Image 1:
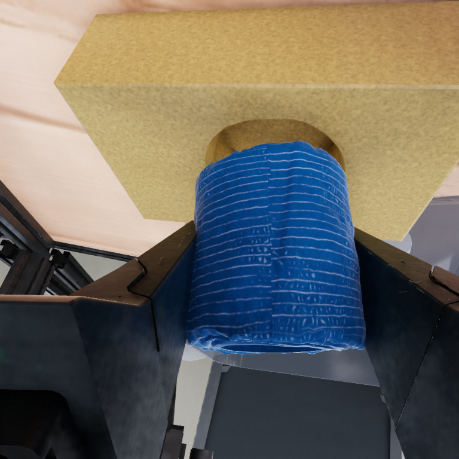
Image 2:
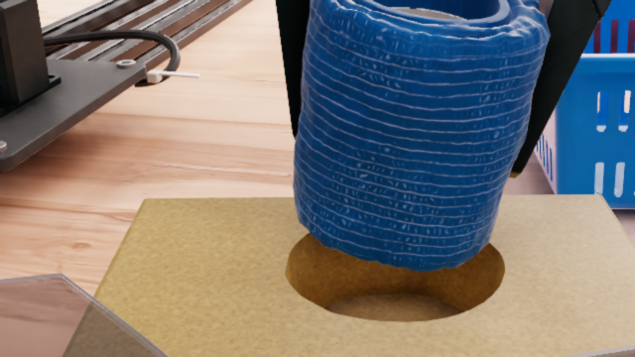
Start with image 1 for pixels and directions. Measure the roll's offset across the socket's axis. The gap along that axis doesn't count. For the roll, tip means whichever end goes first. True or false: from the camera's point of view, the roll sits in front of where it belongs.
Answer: True
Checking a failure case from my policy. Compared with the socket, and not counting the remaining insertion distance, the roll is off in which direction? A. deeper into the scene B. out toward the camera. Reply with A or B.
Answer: B
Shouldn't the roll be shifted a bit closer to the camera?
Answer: No
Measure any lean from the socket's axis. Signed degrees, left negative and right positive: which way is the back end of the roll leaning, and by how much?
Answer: +7.9°
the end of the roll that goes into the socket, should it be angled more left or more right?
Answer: right
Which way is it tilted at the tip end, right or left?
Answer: left
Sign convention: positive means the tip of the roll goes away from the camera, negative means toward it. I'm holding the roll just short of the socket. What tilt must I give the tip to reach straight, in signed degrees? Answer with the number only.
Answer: 5.7
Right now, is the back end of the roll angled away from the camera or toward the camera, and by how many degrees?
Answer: Away from the camera, 5.7 degrees
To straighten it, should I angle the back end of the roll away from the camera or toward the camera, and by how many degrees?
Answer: Toward the camera, 5.7 degrees
